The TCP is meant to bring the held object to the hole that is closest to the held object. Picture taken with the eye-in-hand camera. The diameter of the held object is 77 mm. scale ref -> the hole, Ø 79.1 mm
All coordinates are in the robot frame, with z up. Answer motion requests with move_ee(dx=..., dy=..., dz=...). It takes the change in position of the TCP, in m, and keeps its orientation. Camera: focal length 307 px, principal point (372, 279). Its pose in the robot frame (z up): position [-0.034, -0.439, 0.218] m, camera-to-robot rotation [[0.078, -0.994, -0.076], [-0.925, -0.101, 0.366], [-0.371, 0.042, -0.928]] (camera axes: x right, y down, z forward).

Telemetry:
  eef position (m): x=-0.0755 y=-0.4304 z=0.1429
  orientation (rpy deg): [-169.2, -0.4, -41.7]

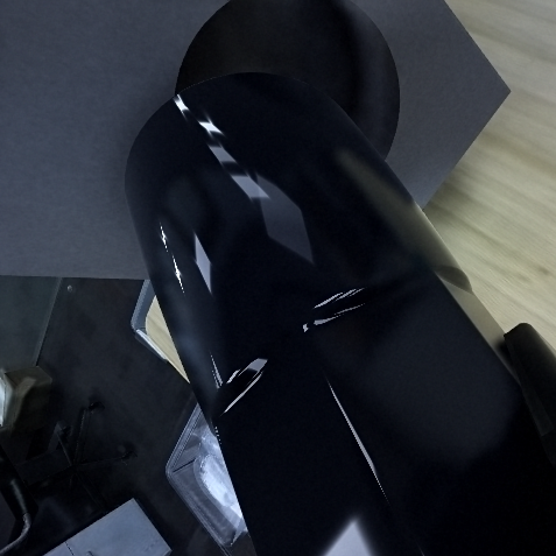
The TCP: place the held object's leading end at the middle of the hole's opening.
move_ee(dx=0.0241, dy=-0.0082, dz=-0.0083)

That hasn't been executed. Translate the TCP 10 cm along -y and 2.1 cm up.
move_ee(dx=0.0000, dy=-0.1000, dz=0.0210)
